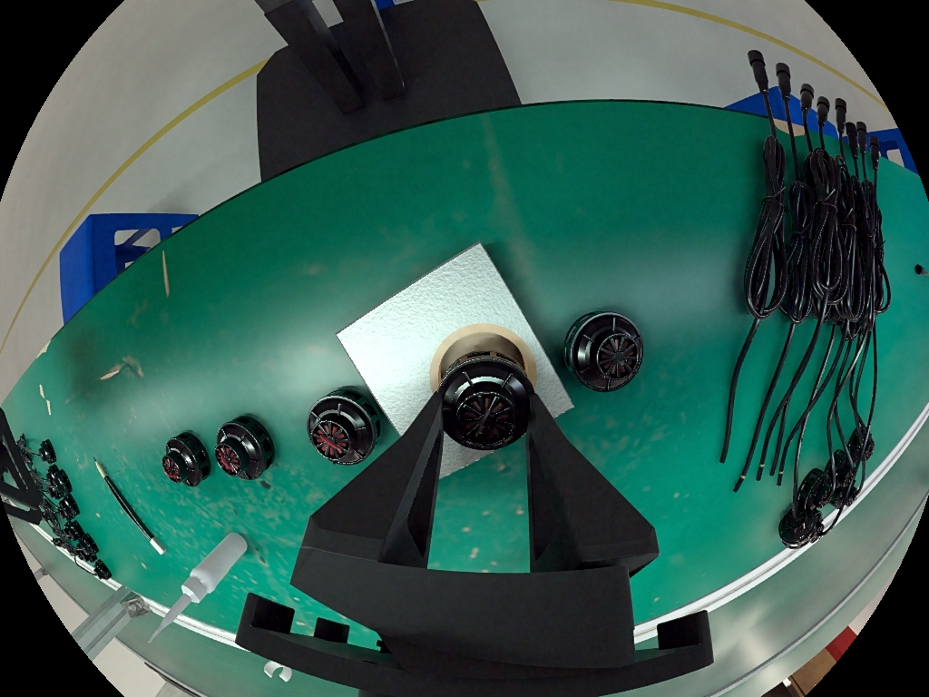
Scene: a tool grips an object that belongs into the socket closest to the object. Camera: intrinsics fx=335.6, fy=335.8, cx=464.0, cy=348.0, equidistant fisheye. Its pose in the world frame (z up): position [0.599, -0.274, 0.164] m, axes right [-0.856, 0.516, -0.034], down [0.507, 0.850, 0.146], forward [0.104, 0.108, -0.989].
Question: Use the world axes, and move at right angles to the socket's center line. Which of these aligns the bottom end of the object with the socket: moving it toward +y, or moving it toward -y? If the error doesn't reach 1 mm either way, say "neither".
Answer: -y
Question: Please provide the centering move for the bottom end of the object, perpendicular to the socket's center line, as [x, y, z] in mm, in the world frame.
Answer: [-2.5, -5.6, 0.0]
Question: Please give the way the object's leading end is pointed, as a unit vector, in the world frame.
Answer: [-0.05, -0.06, -1.00]
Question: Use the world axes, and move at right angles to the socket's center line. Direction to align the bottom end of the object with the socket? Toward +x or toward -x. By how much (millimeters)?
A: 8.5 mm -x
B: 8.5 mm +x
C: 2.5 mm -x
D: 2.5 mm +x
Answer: C
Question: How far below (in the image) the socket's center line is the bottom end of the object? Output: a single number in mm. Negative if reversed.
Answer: 6.1
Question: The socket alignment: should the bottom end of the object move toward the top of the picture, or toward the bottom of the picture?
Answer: up
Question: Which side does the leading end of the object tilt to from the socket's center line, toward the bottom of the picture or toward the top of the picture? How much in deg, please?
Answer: up, 4.3°
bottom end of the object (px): (485, 394)
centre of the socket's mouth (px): (483, 377)
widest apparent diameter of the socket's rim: 91 px
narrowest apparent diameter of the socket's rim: 87 px
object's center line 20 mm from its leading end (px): (486, 413)
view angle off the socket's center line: 13.4°
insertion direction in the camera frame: [0.03, -0.15, 0.99]
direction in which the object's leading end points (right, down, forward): [0.05, -0.22, 0.97]
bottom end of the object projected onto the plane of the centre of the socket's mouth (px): (485, 391)
